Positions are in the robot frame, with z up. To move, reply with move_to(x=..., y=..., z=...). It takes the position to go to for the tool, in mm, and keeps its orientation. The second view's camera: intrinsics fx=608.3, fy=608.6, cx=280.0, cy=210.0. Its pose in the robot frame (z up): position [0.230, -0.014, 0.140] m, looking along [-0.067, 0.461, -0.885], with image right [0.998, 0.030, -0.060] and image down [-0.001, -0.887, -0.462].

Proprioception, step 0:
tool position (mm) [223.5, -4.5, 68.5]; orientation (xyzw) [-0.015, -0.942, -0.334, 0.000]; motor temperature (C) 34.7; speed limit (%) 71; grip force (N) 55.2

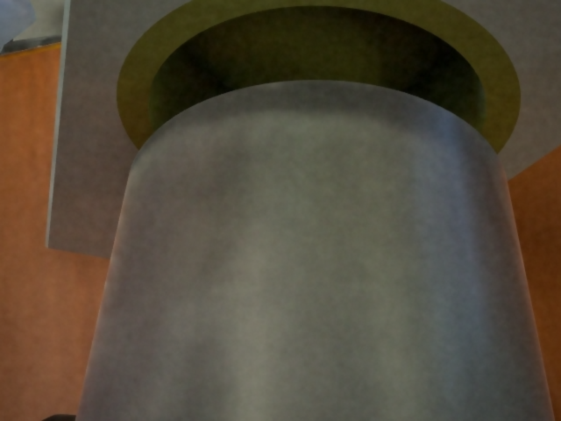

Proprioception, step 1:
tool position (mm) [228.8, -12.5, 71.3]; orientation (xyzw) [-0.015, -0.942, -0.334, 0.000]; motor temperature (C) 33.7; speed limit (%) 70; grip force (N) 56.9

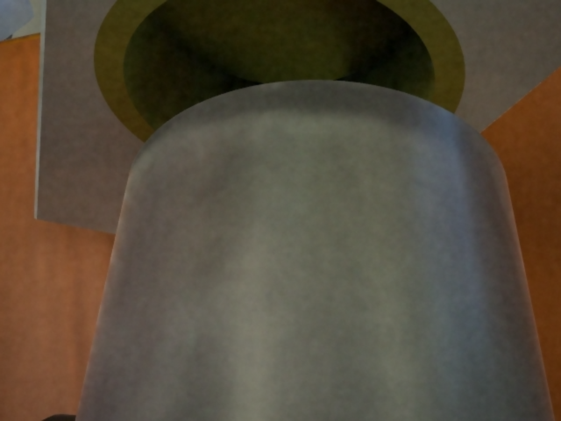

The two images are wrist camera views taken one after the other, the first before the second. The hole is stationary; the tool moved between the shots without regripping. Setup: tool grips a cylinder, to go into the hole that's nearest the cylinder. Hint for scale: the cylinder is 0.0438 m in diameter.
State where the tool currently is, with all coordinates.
[228.8, -12.5, 71.3]
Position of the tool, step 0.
[223.5, -4.5, 68.5]
